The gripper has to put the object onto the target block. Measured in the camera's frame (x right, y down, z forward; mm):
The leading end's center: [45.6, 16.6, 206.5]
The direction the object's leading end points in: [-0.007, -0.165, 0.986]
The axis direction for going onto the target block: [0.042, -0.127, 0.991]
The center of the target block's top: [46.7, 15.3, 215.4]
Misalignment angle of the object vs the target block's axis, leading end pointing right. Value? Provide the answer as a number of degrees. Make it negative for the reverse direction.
-3

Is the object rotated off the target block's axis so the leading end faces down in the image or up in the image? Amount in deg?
Up, 2°

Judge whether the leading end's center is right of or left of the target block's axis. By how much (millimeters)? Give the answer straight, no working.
Left, 0.7 mm

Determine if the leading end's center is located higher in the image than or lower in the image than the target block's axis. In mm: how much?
Lower, 0.2 mm
